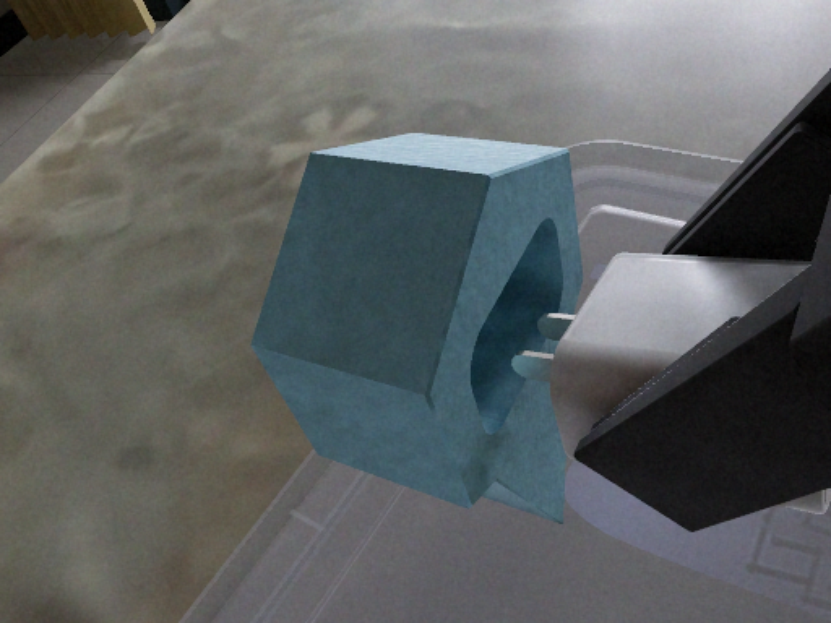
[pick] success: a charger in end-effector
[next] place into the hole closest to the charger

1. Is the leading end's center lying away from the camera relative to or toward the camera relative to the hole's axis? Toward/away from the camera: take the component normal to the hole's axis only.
away
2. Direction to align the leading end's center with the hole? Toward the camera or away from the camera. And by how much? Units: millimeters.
toward, 4 mm
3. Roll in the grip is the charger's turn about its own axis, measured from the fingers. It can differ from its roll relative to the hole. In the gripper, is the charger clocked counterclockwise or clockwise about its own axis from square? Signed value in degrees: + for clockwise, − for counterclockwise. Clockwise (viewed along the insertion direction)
+8
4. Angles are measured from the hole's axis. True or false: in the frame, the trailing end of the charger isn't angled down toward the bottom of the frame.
True
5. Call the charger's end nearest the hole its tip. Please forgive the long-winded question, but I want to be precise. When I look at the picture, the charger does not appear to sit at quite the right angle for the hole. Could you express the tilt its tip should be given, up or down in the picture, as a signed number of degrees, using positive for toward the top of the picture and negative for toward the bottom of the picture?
+5°
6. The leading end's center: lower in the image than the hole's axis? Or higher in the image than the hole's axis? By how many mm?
lower, 4 mm
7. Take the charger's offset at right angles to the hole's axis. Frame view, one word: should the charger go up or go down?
up
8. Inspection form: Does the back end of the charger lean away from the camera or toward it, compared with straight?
The back end leans 7° toward the camera.
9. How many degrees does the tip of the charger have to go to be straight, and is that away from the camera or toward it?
7°, toward the camera
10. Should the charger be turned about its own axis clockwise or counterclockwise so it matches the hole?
counterclockwise
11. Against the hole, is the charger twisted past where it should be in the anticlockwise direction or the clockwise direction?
clockwise
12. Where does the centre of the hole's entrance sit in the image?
(521, 324)
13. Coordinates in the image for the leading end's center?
(526, 343)
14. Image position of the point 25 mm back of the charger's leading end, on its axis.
(644, 358)
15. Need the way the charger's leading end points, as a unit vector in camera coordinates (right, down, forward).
[-0.81, -0.09, 0.58]
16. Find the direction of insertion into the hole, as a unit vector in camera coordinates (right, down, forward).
[-0.86, -0.20, 0.47]
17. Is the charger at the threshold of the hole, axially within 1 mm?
yes
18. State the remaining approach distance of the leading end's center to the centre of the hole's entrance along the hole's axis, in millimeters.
0 mm
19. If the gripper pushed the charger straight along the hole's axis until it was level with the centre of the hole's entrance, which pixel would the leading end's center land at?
(525, 343)
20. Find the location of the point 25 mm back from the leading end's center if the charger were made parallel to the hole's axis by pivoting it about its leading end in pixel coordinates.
(646, 371)
